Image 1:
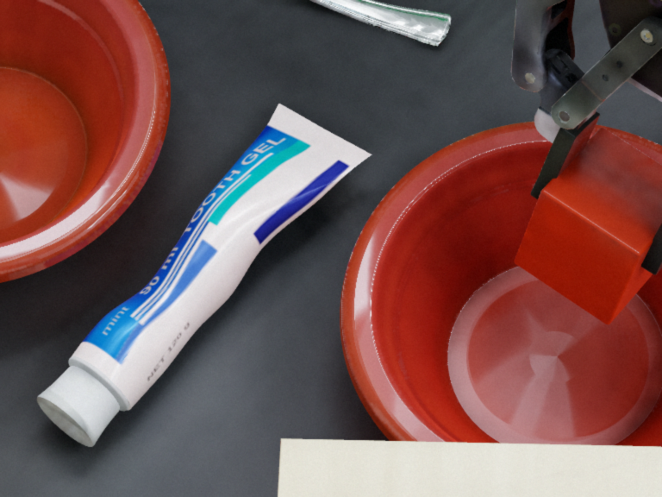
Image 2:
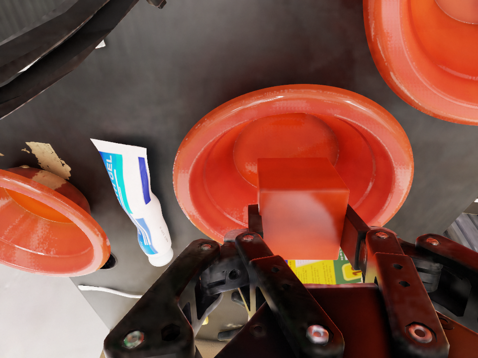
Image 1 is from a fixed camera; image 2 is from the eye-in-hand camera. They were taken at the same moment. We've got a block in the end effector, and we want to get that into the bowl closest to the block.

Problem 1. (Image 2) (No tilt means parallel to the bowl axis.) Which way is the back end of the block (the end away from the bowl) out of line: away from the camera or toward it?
Toward it
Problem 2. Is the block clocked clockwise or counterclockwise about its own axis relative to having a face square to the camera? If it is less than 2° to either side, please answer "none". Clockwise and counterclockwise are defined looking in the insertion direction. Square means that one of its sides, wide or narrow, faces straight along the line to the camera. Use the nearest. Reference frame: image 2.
Clockwise
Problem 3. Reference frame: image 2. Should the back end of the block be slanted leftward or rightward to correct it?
It should be slanted leftward.
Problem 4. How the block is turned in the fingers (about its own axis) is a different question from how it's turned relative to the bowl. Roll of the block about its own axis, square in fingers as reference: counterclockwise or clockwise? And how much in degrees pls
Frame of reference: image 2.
1° clockwise
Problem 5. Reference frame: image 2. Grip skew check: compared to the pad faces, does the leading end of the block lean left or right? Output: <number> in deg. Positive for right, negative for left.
+1
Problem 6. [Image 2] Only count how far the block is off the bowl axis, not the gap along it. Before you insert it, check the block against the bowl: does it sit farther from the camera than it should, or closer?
Closer
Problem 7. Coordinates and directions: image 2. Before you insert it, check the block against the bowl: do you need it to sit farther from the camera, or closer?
Farther
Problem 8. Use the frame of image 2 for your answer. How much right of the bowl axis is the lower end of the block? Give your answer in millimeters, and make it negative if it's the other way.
+3
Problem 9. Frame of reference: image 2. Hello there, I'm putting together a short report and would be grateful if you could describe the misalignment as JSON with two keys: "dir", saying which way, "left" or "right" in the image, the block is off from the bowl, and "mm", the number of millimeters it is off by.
{"dir": "right", "mm": 3}
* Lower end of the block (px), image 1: (589, 261)
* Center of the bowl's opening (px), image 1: (560, 306)
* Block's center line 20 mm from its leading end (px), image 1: (603, 230)
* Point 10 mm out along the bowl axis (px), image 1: (561, 295)
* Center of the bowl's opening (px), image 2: (286, 198)
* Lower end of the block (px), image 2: (290, 188)
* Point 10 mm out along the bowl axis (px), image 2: (287, 208)
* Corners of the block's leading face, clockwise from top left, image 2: (256, 157), (327, 156), (320, 216), (256, 216)
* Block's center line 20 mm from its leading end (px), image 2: (294, 203)
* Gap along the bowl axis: 9 mm
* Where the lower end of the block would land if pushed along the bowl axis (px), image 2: (289, 179)
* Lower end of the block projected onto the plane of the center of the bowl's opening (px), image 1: (588, 271)
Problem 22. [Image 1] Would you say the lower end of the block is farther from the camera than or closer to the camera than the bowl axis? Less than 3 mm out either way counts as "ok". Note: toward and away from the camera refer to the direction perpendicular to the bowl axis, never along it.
Farther
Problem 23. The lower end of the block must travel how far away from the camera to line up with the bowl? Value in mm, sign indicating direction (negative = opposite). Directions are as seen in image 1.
-17
